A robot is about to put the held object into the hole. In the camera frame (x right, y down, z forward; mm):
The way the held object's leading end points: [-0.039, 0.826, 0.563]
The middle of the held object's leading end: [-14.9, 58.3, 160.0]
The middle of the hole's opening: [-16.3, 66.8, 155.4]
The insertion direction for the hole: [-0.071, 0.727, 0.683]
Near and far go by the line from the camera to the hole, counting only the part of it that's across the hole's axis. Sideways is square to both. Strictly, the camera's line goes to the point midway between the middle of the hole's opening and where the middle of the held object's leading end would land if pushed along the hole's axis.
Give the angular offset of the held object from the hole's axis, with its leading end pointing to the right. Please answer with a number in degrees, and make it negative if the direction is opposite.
1
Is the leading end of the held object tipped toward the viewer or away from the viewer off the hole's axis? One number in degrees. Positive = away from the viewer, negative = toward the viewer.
-9
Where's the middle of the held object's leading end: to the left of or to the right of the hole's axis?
right
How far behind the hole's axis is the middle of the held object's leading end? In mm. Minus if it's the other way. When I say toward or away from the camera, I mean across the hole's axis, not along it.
9.1
